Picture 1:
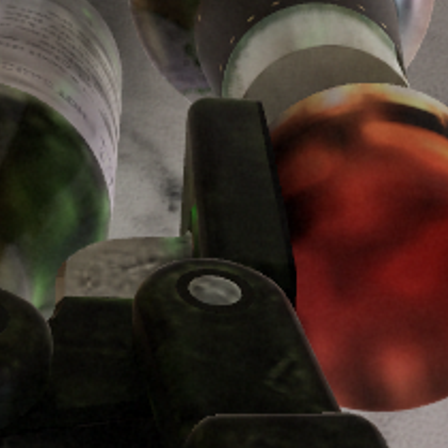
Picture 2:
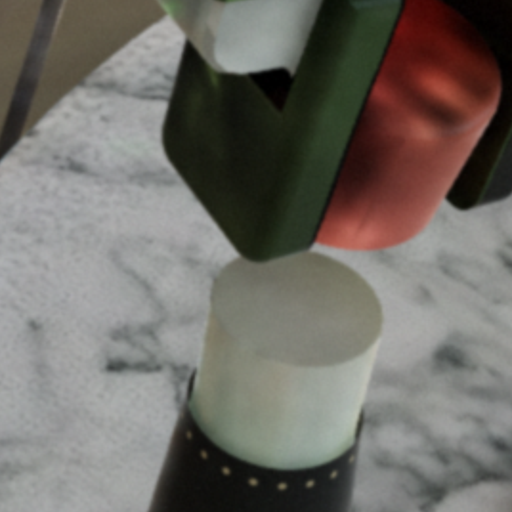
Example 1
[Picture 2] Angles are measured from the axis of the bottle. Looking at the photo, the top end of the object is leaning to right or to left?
right
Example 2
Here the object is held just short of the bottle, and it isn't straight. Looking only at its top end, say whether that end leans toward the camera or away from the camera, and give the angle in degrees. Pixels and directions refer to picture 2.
Toward the camera, 6°
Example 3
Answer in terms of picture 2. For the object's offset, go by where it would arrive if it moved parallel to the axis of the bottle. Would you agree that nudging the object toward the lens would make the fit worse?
No
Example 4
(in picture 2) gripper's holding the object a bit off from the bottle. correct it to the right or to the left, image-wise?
to the left
